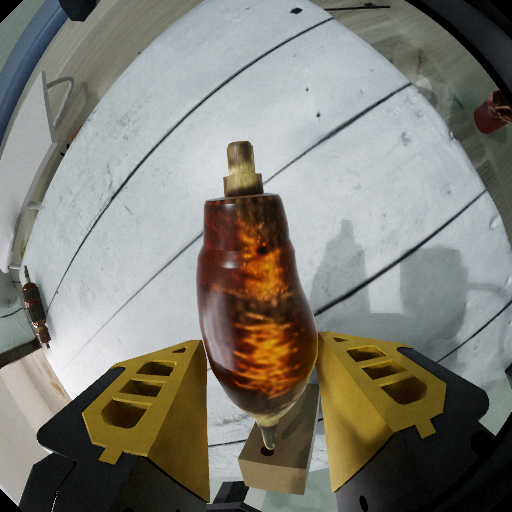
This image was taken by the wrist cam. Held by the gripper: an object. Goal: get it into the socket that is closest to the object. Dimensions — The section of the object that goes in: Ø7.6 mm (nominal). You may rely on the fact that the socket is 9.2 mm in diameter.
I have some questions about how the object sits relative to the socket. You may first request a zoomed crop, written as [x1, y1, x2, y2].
[230, 370, 330, 470]
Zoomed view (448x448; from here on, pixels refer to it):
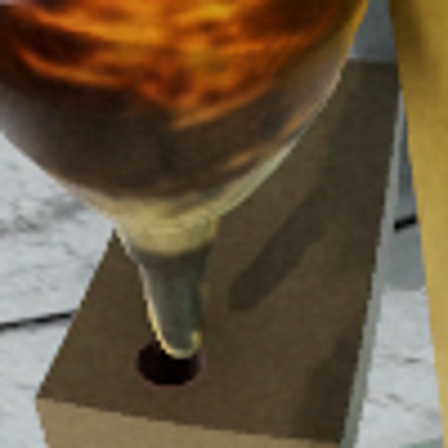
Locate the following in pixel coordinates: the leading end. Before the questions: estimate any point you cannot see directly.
[182, 341]
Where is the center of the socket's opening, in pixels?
[170, 361]
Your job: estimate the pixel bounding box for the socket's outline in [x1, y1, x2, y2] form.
[136, 336, 204, 386]
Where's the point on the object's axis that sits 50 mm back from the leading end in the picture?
[152, 130]
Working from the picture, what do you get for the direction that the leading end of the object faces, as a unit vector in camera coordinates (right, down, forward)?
[0.10, 0.95, 0.30]
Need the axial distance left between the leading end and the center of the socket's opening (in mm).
5 mm
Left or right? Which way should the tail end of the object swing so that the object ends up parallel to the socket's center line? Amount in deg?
Right, 1 degree
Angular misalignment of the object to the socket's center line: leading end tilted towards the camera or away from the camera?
Away
